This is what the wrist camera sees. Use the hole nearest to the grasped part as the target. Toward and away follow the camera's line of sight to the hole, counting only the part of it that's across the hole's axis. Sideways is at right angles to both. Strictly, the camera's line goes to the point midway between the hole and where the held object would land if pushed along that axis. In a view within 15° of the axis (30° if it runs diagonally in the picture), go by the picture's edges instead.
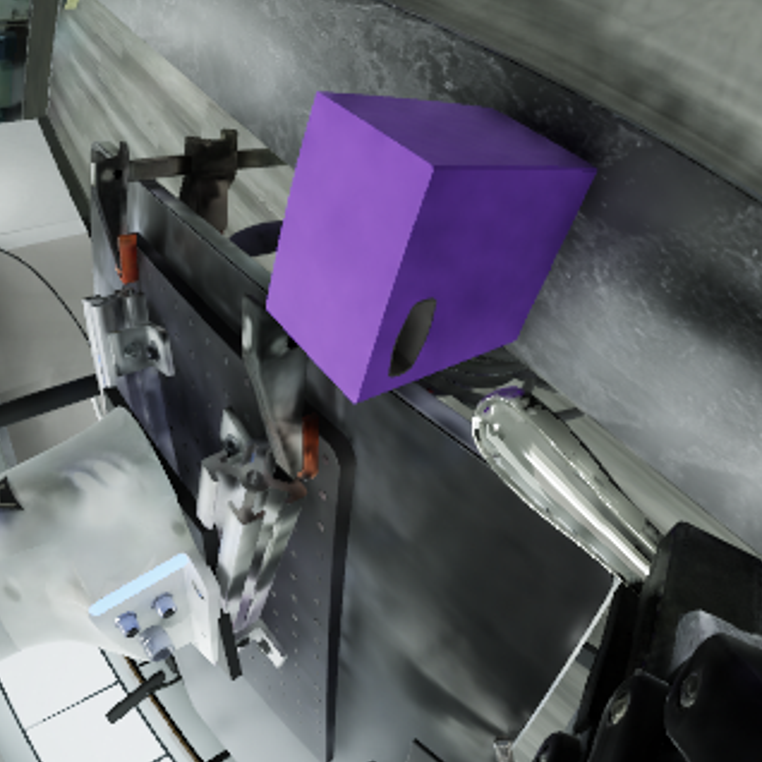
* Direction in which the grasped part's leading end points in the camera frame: [-0.67, -0.61, 0.43]
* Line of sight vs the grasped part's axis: 66 degrees
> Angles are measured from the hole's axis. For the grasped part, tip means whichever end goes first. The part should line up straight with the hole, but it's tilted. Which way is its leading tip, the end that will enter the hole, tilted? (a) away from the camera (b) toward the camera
a
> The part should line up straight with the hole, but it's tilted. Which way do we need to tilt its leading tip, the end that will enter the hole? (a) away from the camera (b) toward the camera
b
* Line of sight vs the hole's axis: 61 degrees
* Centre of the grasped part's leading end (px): x=484, y=403
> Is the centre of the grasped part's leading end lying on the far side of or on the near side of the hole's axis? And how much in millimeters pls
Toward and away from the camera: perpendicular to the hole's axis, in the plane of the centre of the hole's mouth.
Near side, 0.4 mm
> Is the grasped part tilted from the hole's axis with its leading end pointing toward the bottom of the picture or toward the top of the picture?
Up
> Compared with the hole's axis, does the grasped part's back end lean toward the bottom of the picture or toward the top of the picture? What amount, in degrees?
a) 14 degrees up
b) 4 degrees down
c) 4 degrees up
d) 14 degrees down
b
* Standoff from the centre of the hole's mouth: 25.3 mm
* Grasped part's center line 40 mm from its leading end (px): x=610, y=528
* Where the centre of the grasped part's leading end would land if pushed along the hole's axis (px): x=411, y=338
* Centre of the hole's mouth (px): x=411, y=339
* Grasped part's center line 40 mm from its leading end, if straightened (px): x=620, y=518
